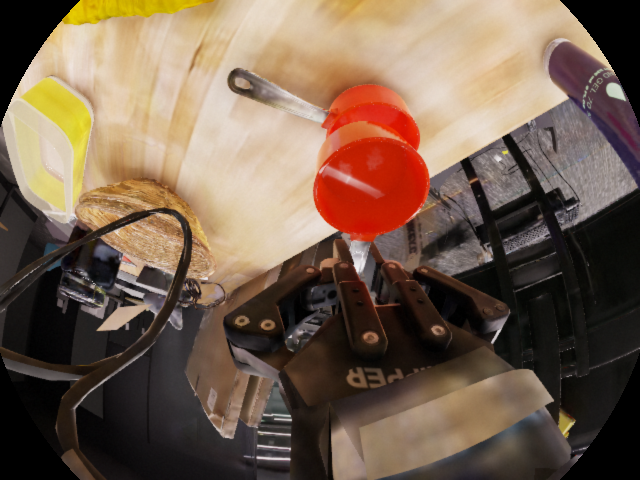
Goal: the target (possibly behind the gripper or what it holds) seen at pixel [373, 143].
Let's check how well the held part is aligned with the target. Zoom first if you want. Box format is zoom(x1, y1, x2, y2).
zoom(210, 60, 410, 260)
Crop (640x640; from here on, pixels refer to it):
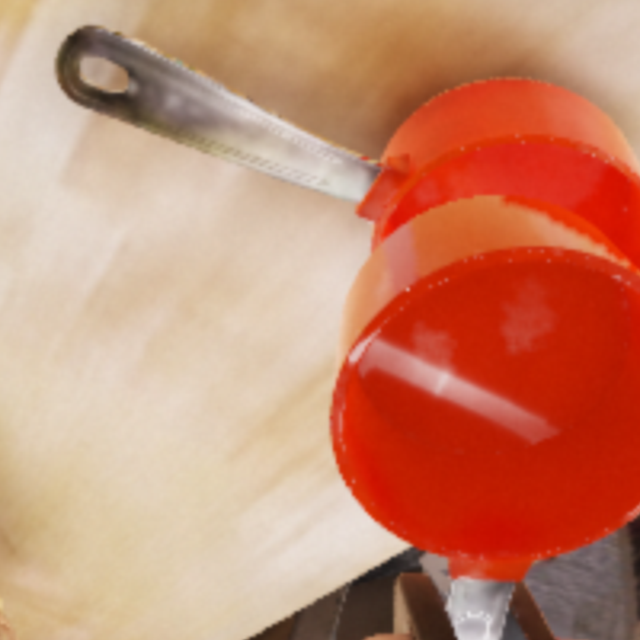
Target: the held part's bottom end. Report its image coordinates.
x=492, y=336
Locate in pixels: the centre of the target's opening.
x=523, y=268
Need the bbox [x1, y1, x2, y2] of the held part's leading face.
[340, 193, 636, 456]
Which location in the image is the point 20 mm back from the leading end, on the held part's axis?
x=511, y=388
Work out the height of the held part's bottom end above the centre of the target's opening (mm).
35
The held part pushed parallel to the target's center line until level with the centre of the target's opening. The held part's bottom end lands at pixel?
x=479, y=234
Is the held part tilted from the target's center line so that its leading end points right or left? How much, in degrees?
7° left
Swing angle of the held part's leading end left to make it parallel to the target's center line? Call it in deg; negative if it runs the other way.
-7
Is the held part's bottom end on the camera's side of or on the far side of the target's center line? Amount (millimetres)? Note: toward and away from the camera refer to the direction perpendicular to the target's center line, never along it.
12 mm to the camera's side
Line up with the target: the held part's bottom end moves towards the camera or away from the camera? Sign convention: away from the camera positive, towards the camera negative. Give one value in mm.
12
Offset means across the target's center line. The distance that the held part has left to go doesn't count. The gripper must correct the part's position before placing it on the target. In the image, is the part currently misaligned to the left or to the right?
To the left
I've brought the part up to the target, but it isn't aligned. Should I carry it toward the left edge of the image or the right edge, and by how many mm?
The right edge, 9 mm
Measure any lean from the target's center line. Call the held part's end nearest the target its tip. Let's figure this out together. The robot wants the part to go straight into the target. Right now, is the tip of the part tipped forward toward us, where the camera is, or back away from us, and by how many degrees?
Back away from us, 15 degrees.
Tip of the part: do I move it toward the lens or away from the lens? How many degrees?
Toward the lens, 15°
